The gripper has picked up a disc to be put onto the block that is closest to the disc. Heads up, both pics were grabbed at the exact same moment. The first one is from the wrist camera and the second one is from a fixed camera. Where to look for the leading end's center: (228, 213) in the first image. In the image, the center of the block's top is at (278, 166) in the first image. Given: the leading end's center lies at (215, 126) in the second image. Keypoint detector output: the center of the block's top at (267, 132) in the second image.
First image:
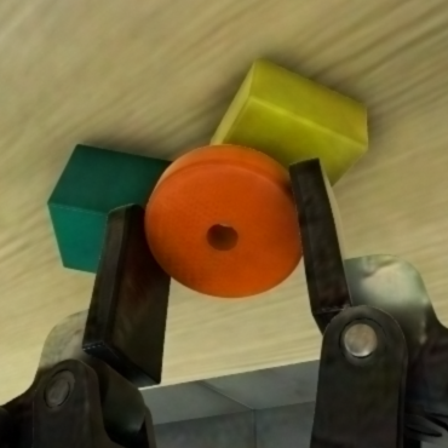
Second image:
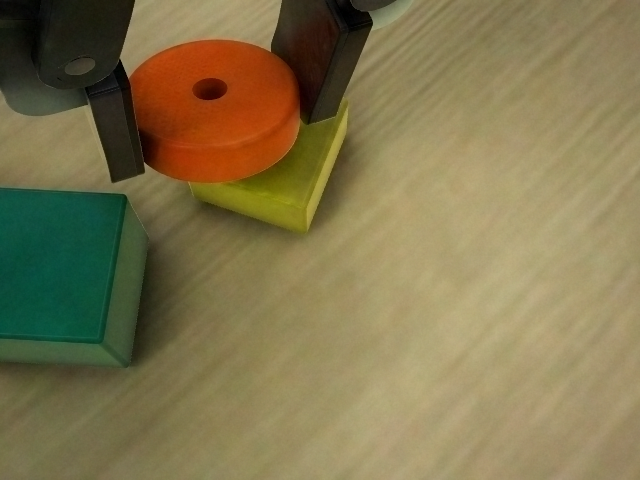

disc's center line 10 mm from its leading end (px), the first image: (223, 236)
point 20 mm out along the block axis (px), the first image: (271, 230)
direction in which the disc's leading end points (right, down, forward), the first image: [0.14, -0.50, 0.86]
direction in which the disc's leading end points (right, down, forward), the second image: [-0.01, 0.65, 0.76]
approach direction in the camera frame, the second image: [-0.01, 0.37, 0.93]
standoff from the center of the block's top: 12.4 mm
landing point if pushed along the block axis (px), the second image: (222, 153)
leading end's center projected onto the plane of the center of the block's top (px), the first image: (235, 176)
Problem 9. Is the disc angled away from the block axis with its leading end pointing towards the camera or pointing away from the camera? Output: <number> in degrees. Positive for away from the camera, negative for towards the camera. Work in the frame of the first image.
19.1
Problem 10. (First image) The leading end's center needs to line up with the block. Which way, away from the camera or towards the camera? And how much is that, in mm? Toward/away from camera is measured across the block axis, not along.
towards, 5.7 mm
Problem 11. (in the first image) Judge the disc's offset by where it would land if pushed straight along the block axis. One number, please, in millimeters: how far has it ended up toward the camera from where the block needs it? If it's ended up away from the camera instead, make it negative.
-5.7 mm
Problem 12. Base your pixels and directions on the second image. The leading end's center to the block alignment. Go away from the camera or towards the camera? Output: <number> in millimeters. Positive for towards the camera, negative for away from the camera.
-3.6
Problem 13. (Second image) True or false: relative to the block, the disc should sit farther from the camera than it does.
True
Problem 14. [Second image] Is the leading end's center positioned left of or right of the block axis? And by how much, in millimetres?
left, 11.4 mm
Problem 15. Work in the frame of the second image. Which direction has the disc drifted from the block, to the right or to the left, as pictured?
It has drifted to the left.
